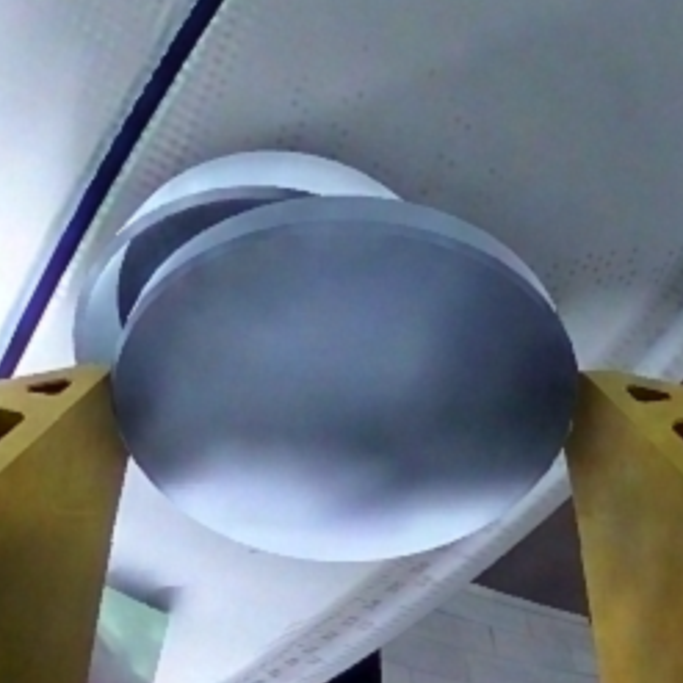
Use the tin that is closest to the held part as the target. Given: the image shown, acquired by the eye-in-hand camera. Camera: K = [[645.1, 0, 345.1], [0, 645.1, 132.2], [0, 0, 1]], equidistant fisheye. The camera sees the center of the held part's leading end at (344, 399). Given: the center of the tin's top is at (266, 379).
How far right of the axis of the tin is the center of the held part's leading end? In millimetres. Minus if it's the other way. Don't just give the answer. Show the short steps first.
Leading end at (344, 399), tin at (266, 379)
Gap along the axis ≈ 4.5 mm
Pushed straight on, it lands at (344, 382)
Its miss has a component of 78.2 px right
Scale that way ≈ 6.37 px/mm
Offset = 78.2 / 6.37 = 12.3 mm
Answer: 12.3
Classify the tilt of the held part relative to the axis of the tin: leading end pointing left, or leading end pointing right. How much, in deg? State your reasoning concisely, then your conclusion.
Leading end at (344, 399)
10 mm back along its center line: (343, 445)
If it were straight, that would be at (344, 440)
The difference has a component of 0.5 px right
At about 7.22 px/mm, that's 0.5 / 7.22 = 0.1 mm
Its back end leans asin(0.1 / 10) = 1° that way, so its leading end points left
Answer: Left, 1°
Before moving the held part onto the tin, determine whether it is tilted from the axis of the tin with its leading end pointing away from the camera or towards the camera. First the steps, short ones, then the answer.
If it were straight, the held part would be seen about 37° from end-on
It's seen about 42° from end-on
Its back end leans 42 - 37 = 5° away from the camera, so its leading end points towards the camera
Answer: Towards
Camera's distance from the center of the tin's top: 10.4 cm
